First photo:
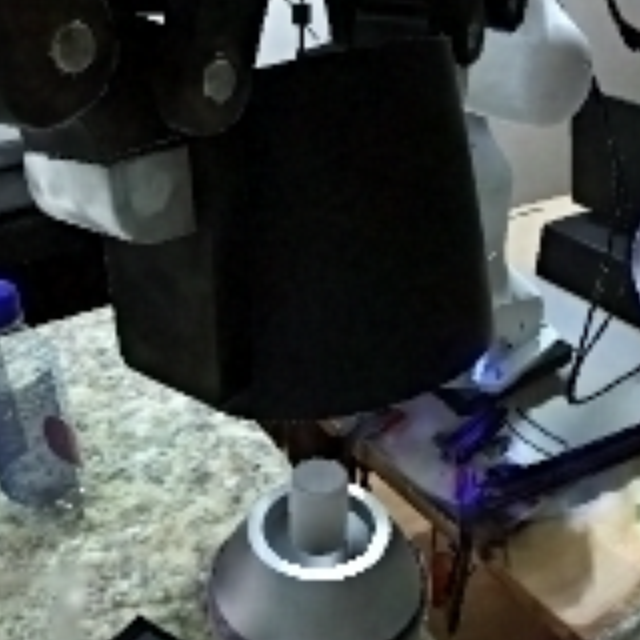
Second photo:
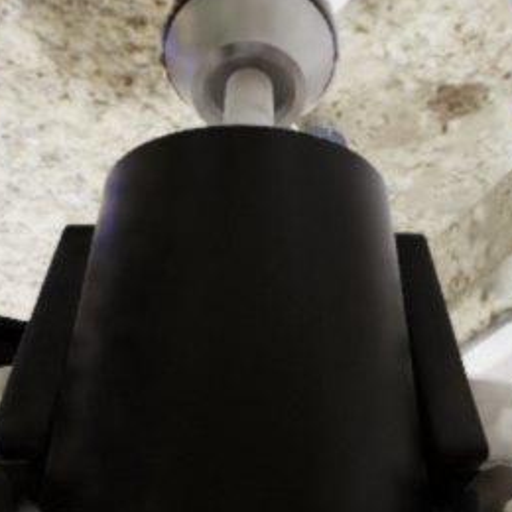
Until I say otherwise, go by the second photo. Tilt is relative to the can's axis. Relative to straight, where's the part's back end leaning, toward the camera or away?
It's leaning away from the camera.
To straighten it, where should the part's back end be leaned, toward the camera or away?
It should be leaned toward the camera.
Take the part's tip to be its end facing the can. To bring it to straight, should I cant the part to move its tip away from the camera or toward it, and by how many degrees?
Tip away from the camera, 16°
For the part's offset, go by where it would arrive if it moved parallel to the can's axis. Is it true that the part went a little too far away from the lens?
No
